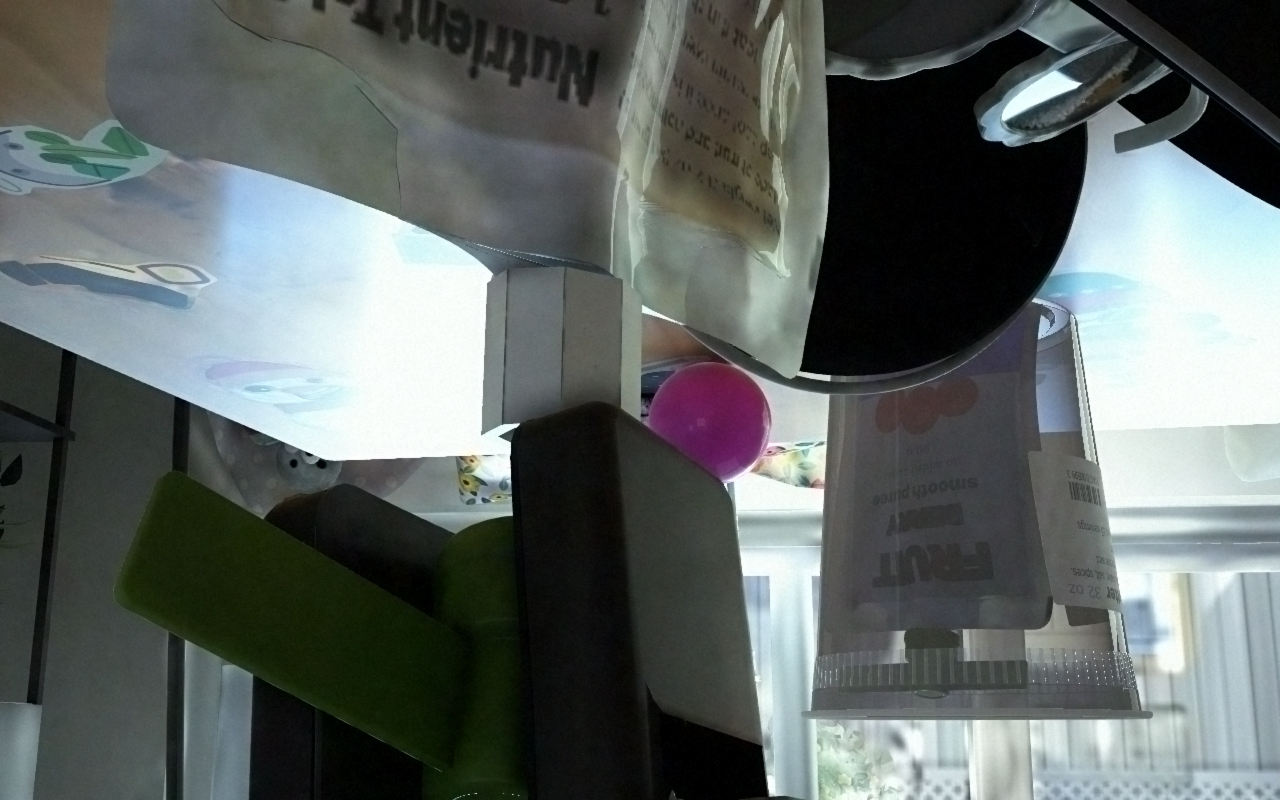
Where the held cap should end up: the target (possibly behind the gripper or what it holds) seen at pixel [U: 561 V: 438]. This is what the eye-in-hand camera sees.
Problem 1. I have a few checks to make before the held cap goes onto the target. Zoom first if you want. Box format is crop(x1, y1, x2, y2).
crop(290, 210, 880, 800)
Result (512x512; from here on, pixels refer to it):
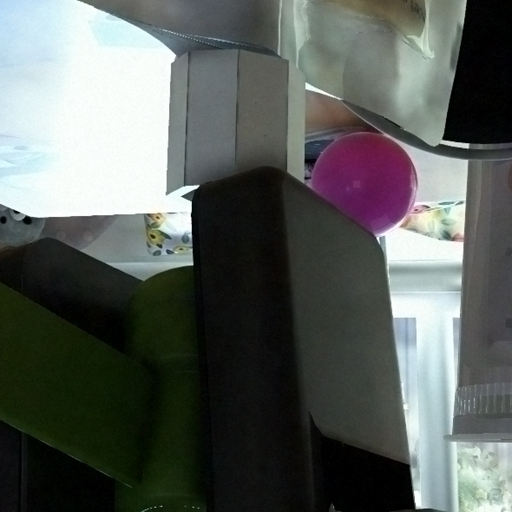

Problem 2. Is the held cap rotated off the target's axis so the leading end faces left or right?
right

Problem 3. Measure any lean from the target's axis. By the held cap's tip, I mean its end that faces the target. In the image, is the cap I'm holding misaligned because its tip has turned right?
Yes

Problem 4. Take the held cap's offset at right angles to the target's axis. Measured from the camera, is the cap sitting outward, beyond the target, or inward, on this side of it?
Outward

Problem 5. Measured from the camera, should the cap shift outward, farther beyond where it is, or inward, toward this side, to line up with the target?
Inward

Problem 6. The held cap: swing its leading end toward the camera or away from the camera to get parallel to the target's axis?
toward

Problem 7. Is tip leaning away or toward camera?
away
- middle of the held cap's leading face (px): [229, 317]
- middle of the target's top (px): [235, 198]
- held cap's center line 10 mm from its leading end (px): [210, 417]
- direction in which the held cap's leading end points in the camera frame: [0.12, -0.78, 0.61]
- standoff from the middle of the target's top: 11 mm
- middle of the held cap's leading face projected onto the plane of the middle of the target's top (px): [232, 199]
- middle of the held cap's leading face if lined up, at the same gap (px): [232, 316]
